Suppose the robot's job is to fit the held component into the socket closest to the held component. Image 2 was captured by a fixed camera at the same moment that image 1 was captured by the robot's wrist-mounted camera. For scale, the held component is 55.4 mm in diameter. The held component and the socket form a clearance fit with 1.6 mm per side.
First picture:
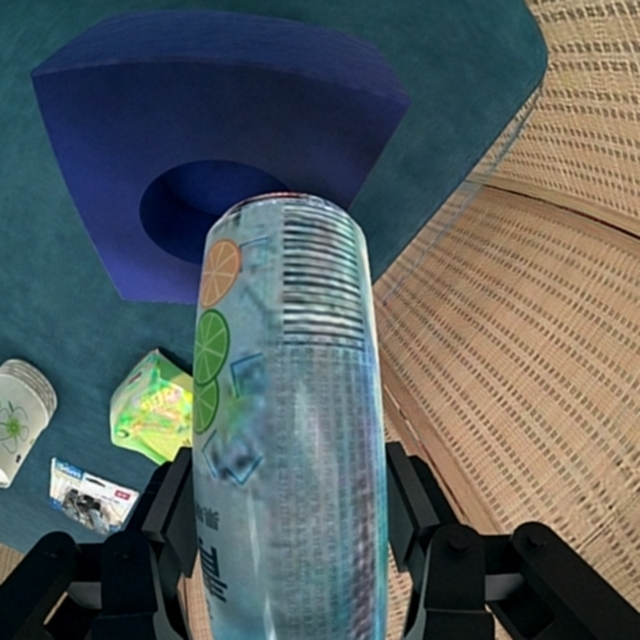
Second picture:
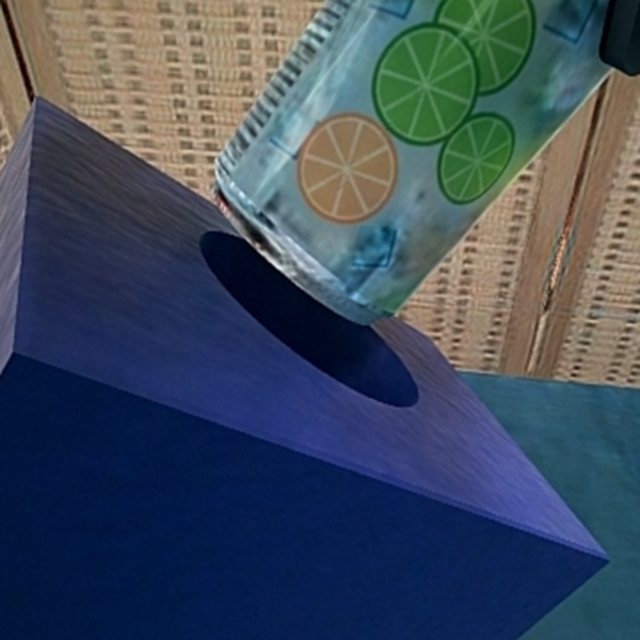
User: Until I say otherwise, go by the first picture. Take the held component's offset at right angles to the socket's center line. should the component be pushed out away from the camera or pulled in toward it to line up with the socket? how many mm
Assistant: pulled in toward the camera, 2 mm
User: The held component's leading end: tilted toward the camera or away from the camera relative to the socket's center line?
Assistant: Toward
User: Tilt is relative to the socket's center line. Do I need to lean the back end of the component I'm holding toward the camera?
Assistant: Yes.
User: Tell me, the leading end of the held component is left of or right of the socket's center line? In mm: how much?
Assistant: Right, 24 mm
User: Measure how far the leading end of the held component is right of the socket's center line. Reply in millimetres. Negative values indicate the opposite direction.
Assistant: 24
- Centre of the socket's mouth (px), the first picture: (219, 224)
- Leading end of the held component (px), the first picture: (285, 237)
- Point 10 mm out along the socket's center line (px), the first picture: (216, 247)
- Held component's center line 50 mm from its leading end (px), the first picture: (286, 380)
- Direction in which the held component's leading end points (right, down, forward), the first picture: [-0.04, -0.95, 0.32]
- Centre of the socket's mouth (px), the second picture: (317, 316)
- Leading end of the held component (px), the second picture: (295, 258)
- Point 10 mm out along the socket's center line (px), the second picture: (344, 280)
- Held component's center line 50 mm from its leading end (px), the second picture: (434, 83)
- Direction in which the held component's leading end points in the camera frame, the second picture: [-0.65, 0.69, 0.31]
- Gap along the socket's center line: 3 mm
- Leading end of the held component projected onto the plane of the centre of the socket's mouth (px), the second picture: (288, 268)
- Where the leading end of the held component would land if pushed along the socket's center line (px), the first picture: (285, 231)
